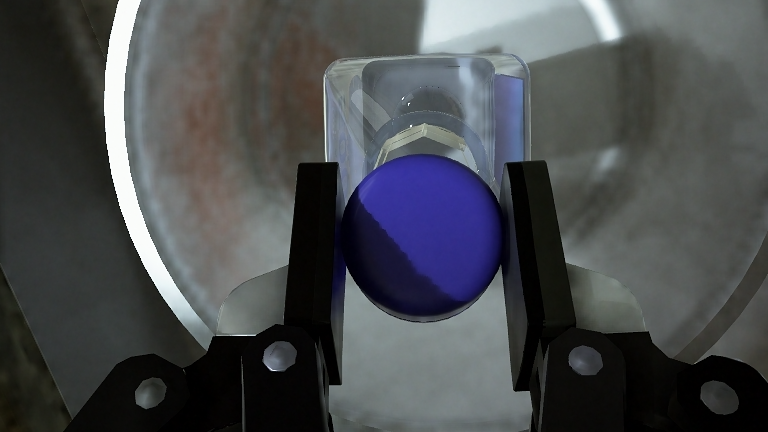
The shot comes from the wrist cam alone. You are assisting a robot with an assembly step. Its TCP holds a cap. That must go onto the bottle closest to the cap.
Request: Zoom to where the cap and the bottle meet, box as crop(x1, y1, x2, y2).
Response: crop(190, 72, 550, 432)
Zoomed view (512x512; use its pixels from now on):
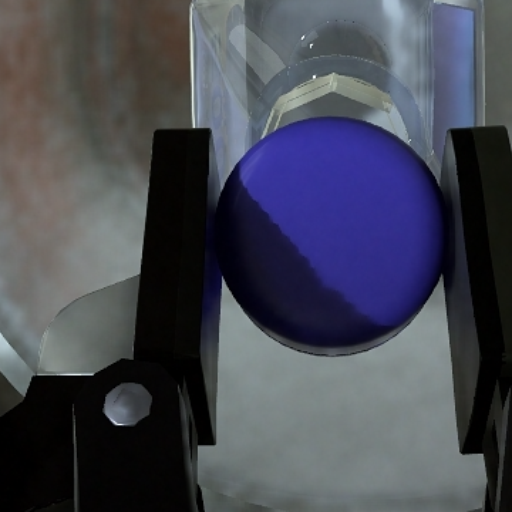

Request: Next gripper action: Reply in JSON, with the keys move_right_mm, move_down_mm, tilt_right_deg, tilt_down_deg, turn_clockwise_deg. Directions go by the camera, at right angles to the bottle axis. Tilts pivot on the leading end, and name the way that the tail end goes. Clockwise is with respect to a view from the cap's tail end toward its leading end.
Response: {"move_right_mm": 0.1, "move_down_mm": -10.9, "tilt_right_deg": 0, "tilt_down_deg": 23, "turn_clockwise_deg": 0}
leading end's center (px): (331, 250)
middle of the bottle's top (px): (333, 165)
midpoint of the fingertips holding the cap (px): (328, 175)
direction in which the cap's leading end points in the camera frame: [0.05, 0.18, 0.98]
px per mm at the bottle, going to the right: 6.4

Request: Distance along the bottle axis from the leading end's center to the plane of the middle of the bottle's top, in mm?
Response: Can't tell exactly from nearly end-on: about 0 to 17 mm. A side view would help.
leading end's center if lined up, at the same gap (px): (332, 178)
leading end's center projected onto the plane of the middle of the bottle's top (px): (332, 233)
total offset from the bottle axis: 10.9 mm
